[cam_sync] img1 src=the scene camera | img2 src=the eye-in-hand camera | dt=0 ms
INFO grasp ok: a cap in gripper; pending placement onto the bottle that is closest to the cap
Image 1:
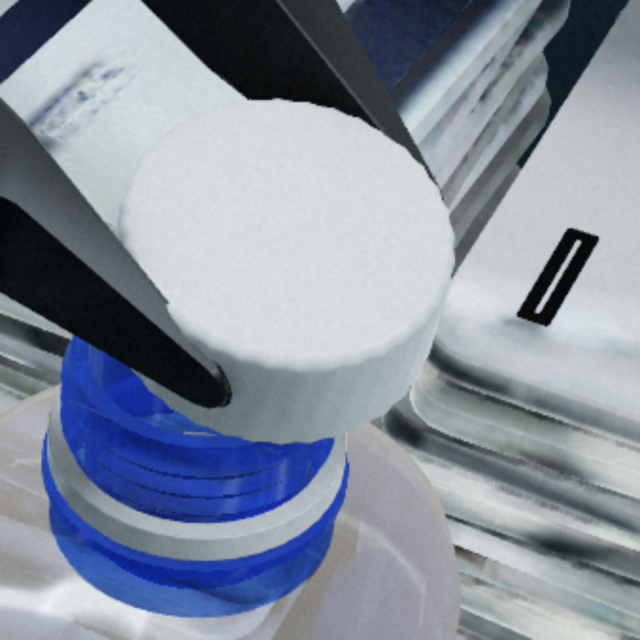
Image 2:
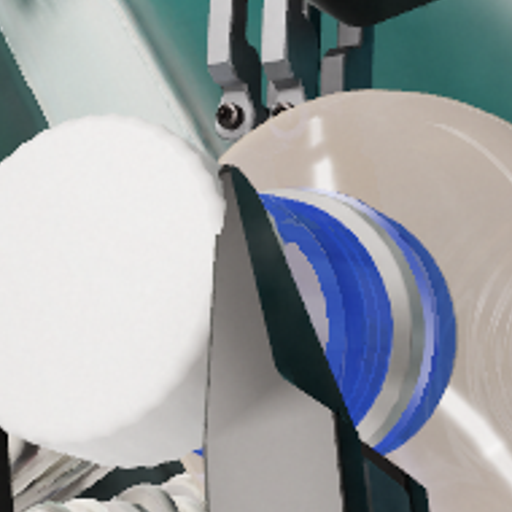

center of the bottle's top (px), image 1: [203, 353]
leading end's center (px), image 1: [270, 307]
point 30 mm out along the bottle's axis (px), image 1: [220, 143]
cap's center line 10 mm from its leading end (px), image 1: [282, 253]
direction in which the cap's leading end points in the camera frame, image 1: [-0.11, 0.56, 0.82]
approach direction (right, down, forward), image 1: [-0.06, 0.73, 0.68]
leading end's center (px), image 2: [142, 307]
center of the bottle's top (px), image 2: [222, 327]
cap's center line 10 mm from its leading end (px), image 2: [95, 284]
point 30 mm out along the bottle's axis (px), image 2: [56, 320]
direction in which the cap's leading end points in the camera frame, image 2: [0.58, 0.31, 0.76]
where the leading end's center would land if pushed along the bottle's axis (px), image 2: [171, 309]
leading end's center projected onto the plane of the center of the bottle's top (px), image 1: [266, 345]

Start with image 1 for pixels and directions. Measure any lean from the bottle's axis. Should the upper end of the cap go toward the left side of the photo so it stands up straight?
Yes

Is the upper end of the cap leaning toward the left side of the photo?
No

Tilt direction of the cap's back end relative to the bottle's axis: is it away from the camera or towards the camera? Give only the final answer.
towards

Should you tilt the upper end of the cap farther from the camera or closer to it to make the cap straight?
farther

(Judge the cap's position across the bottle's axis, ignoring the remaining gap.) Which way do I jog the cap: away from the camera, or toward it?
toward

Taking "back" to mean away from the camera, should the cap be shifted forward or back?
forward
